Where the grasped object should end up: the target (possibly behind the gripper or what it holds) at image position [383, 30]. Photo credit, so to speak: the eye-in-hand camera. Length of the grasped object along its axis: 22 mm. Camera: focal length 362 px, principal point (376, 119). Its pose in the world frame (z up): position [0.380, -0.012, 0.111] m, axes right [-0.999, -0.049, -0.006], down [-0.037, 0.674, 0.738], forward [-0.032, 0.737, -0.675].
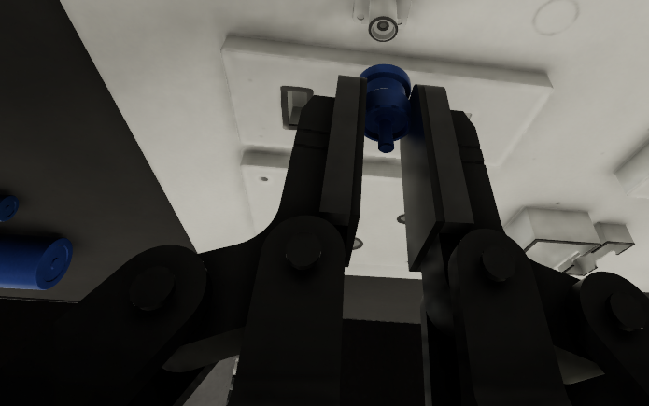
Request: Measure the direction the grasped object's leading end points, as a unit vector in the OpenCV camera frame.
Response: [0.00, -0.72, 0.69]
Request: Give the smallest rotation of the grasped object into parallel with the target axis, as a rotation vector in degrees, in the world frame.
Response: [-1, 0, 0]
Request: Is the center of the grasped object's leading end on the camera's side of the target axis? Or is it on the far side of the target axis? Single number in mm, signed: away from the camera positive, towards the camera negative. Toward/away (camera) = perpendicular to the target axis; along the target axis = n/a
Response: +7
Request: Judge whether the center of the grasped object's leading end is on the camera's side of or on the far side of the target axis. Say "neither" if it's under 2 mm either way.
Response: Far side
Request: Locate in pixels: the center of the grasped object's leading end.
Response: (383, 84)
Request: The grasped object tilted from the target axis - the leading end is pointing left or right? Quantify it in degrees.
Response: Left, 0.3°
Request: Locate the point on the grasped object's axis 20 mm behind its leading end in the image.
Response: (384, 140)
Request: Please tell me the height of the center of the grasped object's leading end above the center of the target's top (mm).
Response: 15 mm
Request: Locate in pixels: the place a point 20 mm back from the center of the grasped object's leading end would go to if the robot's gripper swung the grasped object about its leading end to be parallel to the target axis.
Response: (384, 141)
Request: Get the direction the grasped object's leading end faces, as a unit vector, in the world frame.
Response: [0.00, 0.02, -1.00]
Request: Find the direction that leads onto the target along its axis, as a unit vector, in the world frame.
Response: [0.00, 0.00, -1.00]
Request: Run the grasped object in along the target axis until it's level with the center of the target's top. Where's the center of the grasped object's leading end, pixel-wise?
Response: (383, 51)
